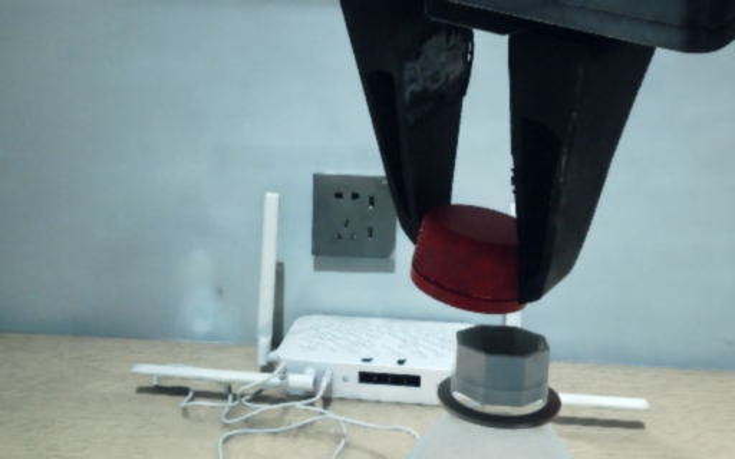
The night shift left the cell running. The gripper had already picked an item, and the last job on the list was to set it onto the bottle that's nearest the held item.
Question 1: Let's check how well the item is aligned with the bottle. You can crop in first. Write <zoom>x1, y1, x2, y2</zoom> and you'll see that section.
<zoom>310, 129, 640, 459</zoom>
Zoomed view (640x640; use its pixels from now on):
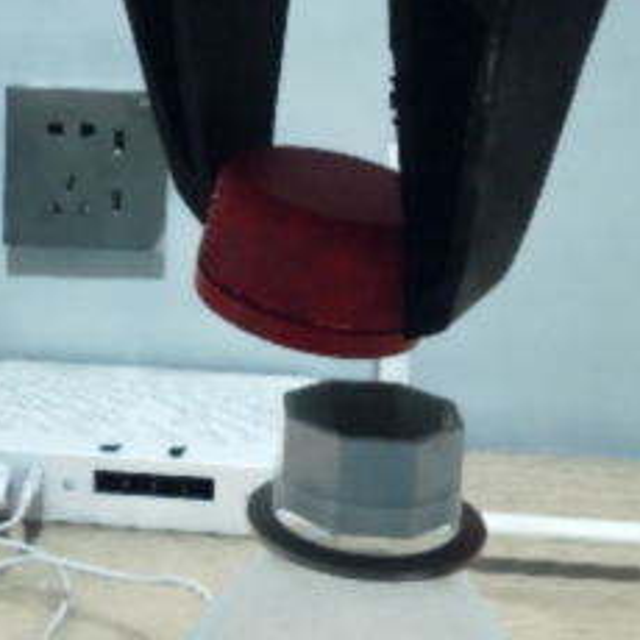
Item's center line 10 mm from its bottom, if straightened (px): (312, 227)
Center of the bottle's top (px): (371, 408)
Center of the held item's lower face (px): (307, 301)
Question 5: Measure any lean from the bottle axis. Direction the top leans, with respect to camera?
Toward the camera.
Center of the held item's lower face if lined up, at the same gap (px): (379, 292)
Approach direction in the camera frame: [-0.02, 0.98, 0.20]
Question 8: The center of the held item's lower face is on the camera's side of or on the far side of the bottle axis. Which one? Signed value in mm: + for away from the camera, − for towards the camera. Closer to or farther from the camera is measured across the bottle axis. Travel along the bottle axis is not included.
-7.4
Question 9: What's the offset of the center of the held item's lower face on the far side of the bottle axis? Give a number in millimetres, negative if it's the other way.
-7.4
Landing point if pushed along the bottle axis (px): (301, 421)
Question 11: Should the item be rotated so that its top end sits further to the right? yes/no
no
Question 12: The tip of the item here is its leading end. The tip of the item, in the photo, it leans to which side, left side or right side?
left
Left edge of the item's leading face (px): (193, 274)
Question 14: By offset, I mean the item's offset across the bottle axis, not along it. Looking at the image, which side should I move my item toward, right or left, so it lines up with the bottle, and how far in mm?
Right, 9.3 mm
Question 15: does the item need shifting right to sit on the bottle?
yes
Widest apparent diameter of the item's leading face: 237 px
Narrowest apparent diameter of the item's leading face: 93 px
